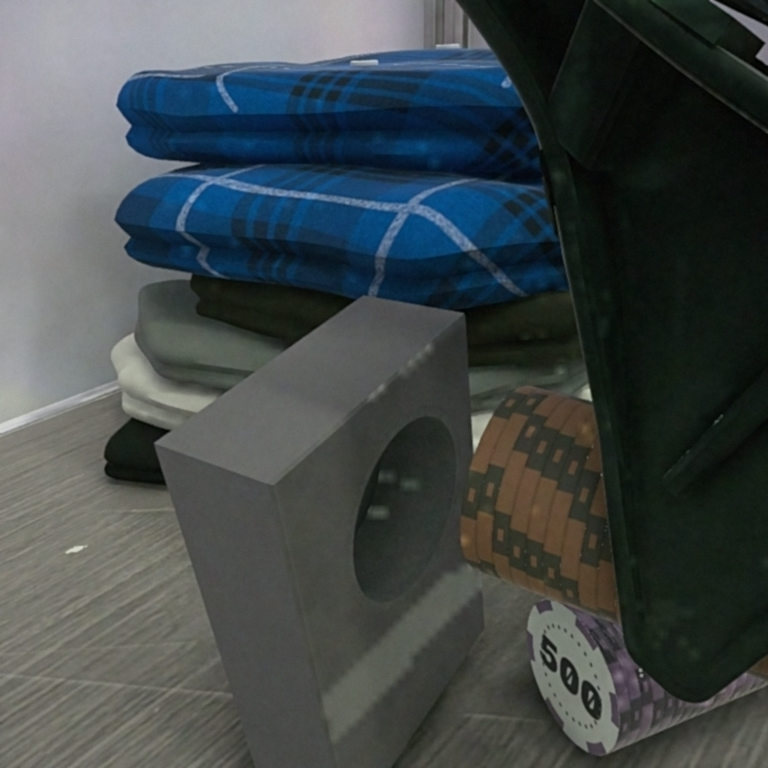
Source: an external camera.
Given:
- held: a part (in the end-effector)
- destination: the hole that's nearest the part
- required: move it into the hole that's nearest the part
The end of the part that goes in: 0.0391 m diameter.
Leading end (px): [506, 478]
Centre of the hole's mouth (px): [409, 509]
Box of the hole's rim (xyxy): [352, 416, 456, 602]
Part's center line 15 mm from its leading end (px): [576, 500]
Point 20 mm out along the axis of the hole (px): [489, 536]
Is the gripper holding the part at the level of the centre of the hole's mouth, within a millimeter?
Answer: No
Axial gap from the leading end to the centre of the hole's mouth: 0.022 m
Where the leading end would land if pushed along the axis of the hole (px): [415, 451]
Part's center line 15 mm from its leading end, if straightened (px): [576, 498]
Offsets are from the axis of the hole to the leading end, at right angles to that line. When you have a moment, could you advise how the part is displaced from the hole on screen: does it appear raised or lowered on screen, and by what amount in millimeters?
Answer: Raised, 12 mm
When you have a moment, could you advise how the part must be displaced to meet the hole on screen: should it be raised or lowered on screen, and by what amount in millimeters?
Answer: Lowered, 12 mm
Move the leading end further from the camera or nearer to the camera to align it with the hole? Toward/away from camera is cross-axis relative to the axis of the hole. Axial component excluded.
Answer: Further
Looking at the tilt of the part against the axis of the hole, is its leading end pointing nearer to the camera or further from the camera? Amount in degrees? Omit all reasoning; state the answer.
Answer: 0°
